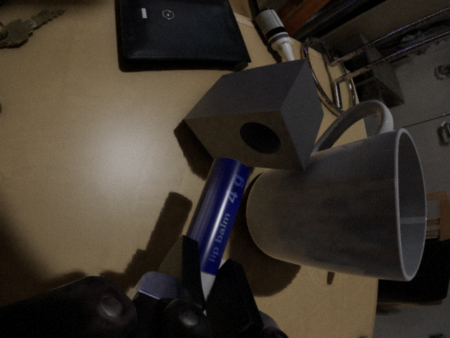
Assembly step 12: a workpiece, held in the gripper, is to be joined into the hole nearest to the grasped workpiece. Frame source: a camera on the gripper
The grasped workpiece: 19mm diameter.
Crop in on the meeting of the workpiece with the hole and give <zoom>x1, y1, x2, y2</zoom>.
<zoom>140, 20, 380, 260</zoom>
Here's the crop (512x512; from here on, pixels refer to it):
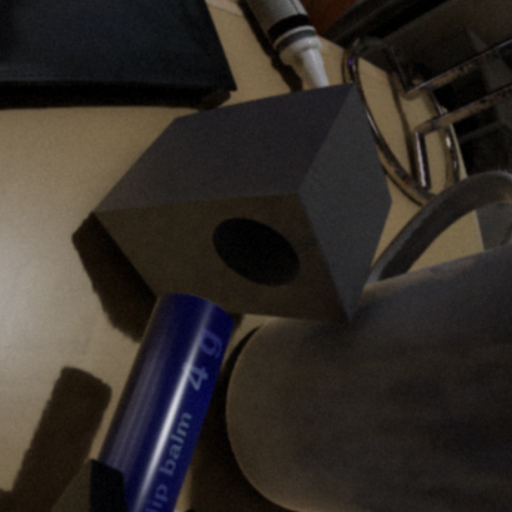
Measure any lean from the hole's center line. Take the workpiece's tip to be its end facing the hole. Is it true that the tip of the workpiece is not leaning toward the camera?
No
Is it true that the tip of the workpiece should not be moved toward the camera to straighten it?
Yes
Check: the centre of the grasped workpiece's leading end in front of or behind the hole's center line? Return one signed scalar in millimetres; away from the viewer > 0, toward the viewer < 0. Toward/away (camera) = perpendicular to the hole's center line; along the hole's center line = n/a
-1.1
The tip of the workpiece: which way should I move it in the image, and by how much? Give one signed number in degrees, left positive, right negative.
-11°
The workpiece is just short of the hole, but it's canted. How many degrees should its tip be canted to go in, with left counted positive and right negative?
-11°
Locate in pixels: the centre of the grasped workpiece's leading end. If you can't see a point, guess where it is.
(195, 313)
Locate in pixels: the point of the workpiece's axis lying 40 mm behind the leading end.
(138, 476)
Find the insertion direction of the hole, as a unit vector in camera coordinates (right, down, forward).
[0.47, -0.76, 0.44]
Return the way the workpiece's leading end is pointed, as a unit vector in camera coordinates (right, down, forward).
[0.31, -0.86, 0.41]
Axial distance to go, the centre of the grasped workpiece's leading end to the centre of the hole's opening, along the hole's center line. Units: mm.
24.7 mm
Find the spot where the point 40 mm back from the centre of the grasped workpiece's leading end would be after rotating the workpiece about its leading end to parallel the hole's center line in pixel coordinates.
(106, 460)
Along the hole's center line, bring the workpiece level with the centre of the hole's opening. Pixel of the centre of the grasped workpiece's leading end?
(238, 241)
